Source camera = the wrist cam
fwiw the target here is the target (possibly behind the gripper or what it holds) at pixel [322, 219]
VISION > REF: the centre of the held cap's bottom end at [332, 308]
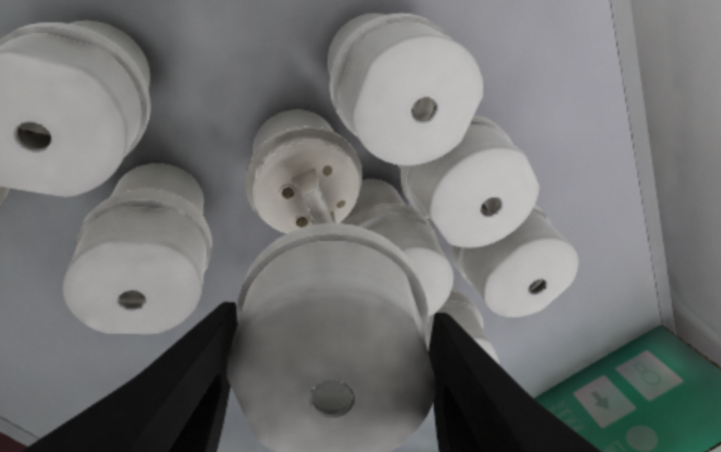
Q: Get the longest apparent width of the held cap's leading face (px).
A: 184 px
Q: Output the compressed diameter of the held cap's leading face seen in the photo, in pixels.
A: 162 px
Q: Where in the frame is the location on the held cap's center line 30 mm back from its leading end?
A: [331, 394]
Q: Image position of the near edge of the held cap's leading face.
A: [312, 224]
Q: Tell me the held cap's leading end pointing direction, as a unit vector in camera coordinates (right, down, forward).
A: [0.00, -0.24, 0.97]
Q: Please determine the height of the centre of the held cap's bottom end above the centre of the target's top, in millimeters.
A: 41.1 mm
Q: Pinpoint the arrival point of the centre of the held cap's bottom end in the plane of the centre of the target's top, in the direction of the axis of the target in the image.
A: [309, 220]
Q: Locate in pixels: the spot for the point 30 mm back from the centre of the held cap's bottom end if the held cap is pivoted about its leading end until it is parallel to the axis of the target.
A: [359, 414]
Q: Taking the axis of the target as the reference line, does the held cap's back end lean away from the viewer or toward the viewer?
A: toward
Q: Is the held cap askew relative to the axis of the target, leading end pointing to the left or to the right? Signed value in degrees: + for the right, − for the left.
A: +8
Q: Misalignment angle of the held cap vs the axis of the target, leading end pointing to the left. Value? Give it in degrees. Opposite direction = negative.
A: -8
